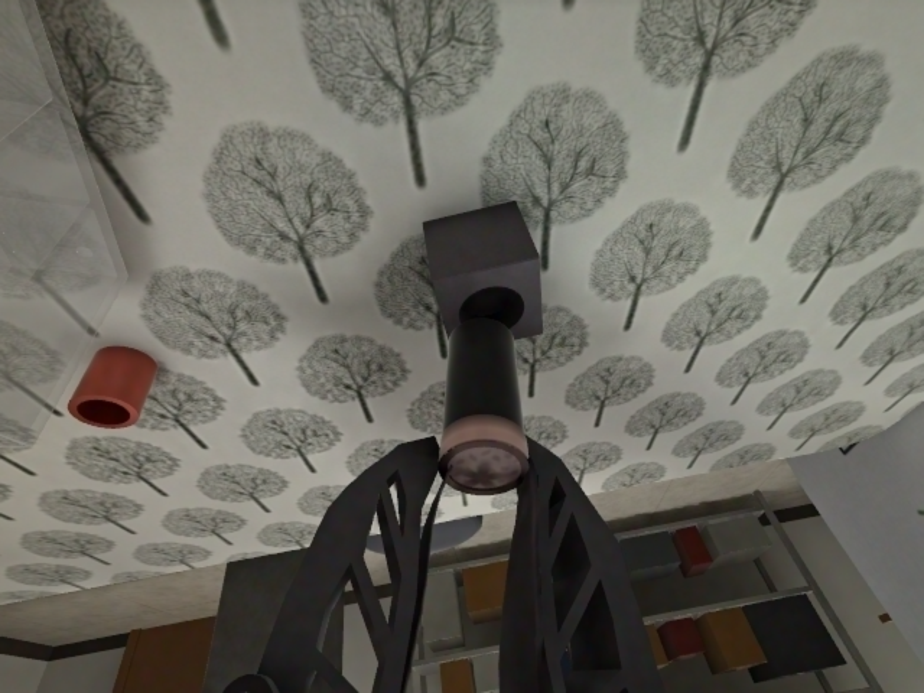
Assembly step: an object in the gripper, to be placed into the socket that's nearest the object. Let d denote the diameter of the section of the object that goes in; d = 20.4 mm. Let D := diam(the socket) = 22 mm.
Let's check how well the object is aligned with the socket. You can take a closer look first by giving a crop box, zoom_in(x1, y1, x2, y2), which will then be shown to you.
zoom_in(370, 250, 660, 540)
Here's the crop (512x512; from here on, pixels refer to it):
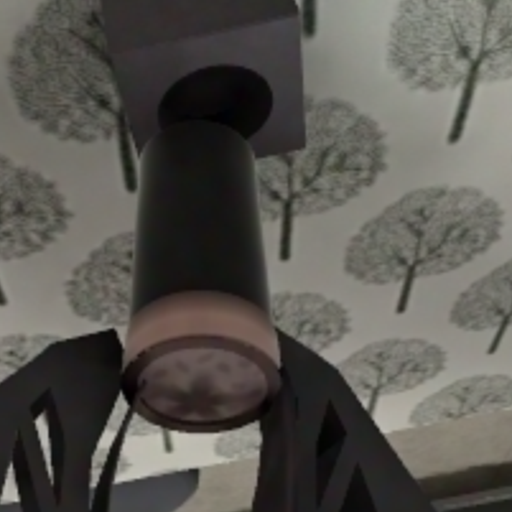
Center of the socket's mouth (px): (215, 110)
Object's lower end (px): (196, 167)
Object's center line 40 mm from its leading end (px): (201, 352)
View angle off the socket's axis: 45 degrees
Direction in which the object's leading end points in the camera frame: [0.02, -0.63, 0.77]
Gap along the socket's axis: 13.6 mm
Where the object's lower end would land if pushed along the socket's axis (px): (184, 114)
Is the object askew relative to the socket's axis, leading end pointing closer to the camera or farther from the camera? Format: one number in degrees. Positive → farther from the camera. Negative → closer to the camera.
+10
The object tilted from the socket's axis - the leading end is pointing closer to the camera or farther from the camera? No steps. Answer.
Farther
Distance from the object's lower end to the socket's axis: 5.9 mm
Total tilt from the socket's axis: 13 degrees
